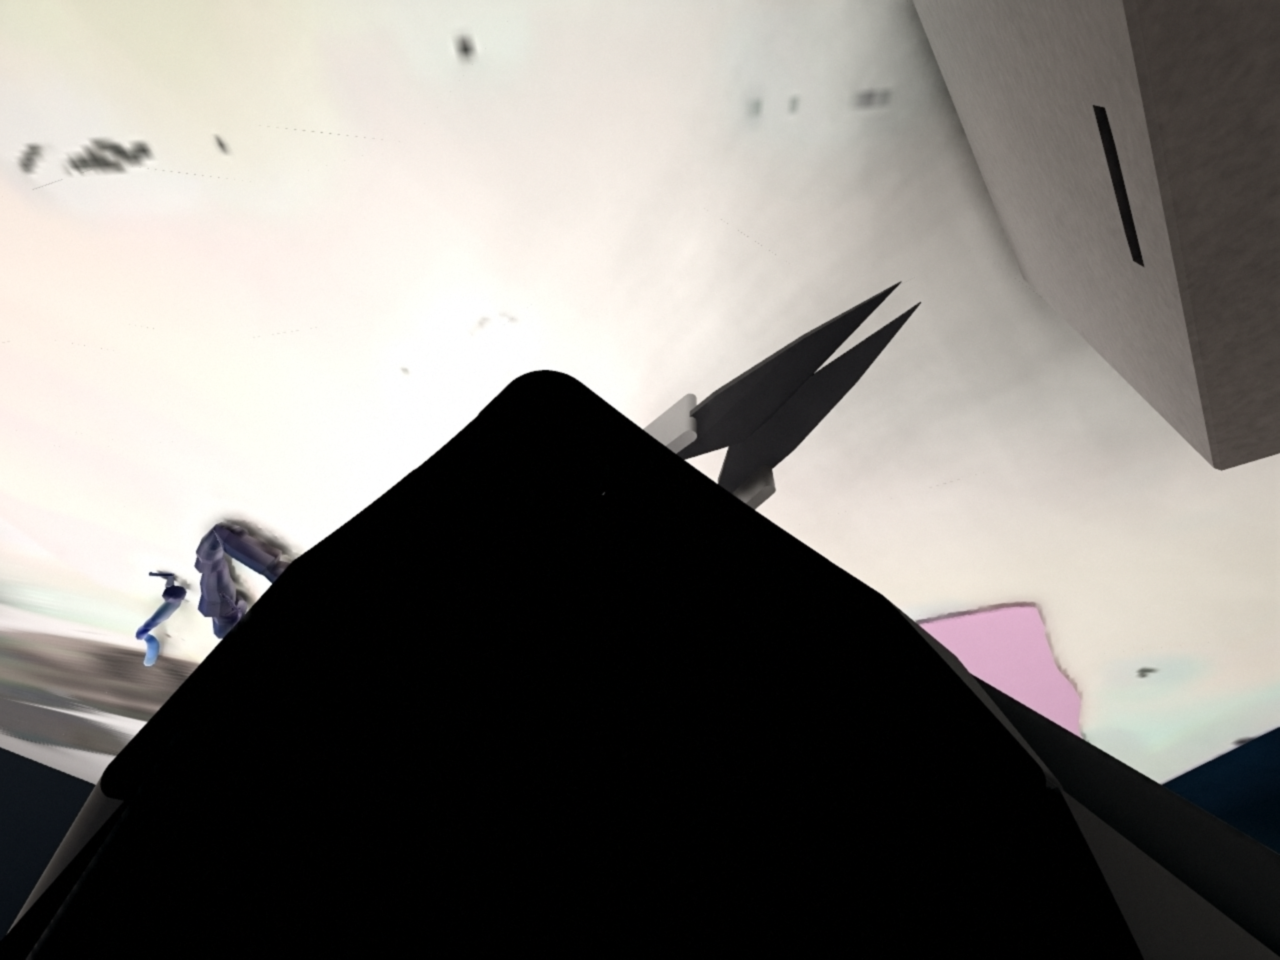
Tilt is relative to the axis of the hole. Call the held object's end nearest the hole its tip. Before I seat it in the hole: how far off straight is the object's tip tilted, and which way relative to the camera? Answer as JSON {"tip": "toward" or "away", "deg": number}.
{"tip": "toward", "deg": 2}
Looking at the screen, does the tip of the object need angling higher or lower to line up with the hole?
Lower
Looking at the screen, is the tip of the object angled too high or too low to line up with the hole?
Too high
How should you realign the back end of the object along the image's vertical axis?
Tilt it up
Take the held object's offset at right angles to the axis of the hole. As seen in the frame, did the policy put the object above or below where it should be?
Above
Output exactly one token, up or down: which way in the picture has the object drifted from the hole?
up
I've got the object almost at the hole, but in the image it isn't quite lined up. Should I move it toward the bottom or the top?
bottom
